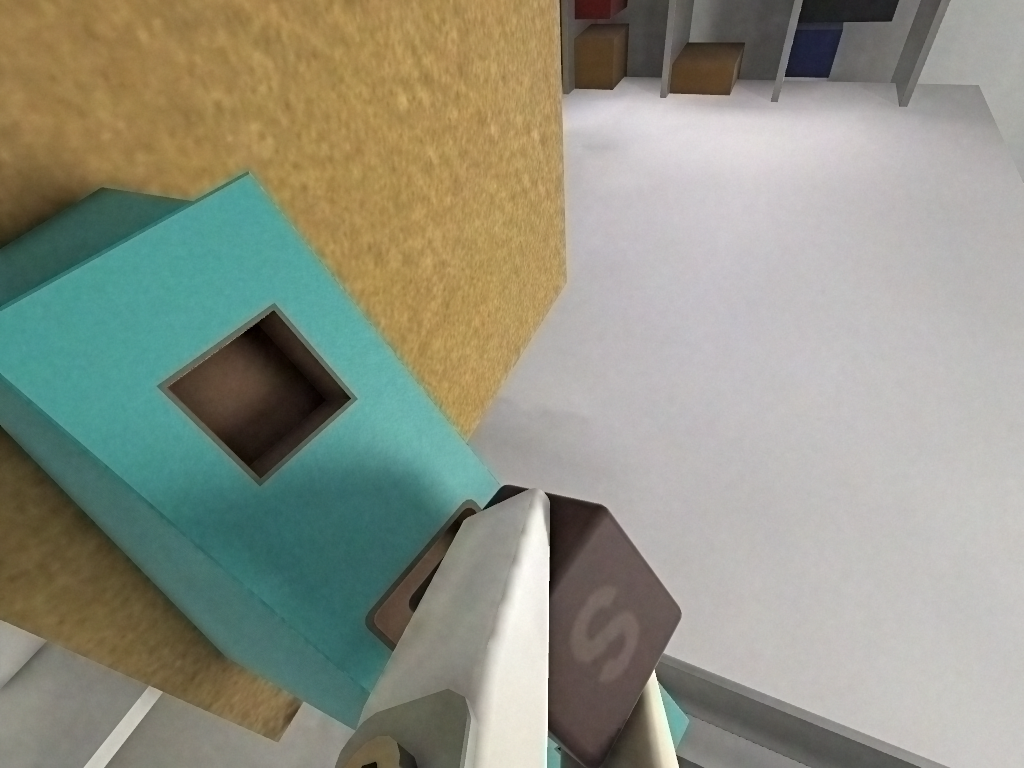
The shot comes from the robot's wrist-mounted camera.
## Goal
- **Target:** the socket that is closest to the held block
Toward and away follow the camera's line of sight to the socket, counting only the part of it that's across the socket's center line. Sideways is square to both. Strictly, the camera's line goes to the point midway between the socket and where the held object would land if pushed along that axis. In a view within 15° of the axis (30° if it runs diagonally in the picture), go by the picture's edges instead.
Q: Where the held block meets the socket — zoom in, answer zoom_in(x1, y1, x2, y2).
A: zoom_in(310, 268, 810, 768)
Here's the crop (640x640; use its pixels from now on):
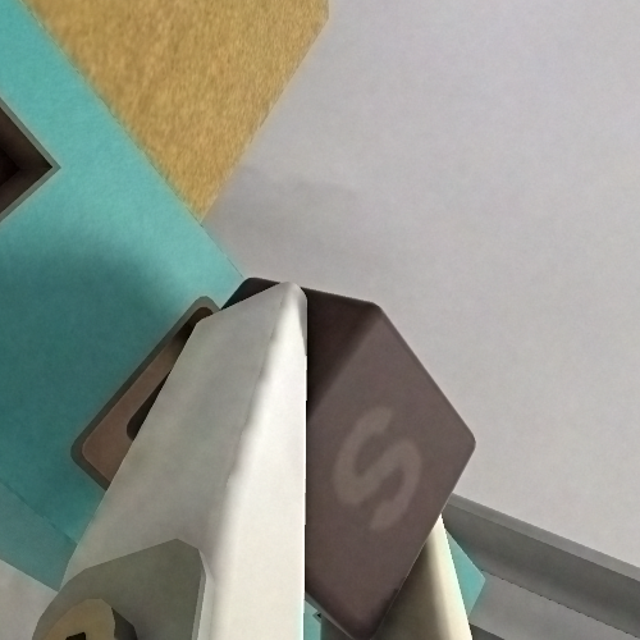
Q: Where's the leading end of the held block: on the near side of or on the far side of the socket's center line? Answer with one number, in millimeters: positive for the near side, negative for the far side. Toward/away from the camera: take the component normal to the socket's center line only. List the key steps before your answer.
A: Leading end at (241, 405), socket at (197, 428)
Gap along the axis ≈ 18.1 mm
Pushed straight in, it lands at (188, 379)
Its miss has a component of 30.4 px to the near side
Scale that way ≈ 4.36 px/mm
Offset = 30.4 / 4.36 = 7.0 mm
Answer: +7.0
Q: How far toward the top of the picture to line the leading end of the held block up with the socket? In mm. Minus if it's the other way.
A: -6.8
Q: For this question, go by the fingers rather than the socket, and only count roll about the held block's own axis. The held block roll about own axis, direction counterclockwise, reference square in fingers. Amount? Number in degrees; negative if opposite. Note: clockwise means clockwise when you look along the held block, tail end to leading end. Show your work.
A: Across its leading end, its midline runs from (179, 487) to (295, 332)
Square in the fingers, that would run from (178, 487) to (296, 332)
So it's rolled about 1° counterclockwise
Answer: +1
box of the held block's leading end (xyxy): [116, 271, 340, 542]
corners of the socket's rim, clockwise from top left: (203, 301), (295, 410), (191, 558), (76, 450)
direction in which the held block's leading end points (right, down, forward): [-0.57, 0.04, 0.82]
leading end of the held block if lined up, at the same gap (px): (251, 460)
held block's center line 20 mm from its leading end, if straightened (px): (318, 442)
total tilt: 1°
